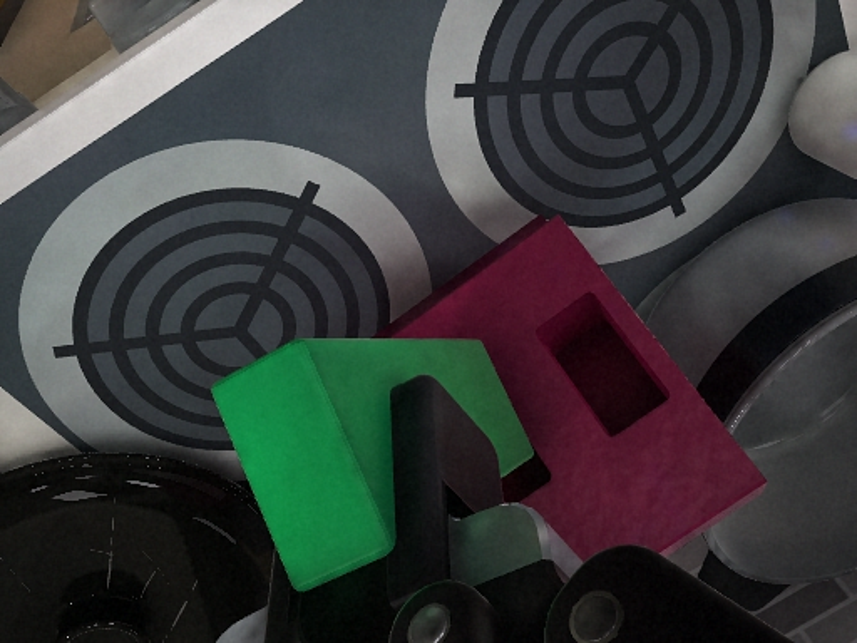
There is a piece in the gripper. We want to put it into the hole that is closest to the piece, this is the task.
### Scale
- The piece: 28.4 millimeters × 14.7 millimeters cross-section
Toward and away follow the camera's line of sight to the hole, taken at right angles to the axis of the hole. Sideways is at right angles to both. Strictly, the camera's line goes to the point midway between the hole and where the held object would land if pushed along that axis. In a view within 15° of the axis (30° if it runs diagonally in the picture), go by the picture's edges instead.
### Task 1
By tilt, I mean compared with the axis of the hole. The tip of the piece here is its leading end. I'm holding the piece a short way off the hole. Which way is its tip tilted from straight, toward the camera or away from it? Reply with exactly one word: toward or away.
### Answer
away
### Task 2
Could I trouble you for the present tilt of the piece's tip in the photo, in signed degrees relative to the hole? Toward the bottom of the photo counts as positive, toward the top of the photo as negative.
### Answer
-12°
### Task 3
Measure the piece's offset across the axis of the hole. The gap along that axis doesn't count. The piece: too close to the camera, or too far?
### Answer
Too far
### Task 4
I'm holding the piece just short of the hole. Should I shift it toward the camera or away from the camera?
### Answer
I should shift it toward the camera.
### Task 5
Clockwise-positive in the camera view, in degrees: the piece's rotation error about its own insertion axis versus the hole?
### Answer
11°
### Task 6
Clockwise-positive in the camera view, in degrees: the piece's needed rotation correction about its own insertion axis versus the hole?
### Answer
-11°
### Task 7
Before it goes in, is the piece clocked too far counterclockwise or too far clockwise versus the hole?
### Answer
clockwise
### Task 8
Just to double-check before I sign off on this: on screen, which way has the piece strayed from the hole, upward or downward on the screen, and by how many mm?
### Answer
Upward, 5.6 mm
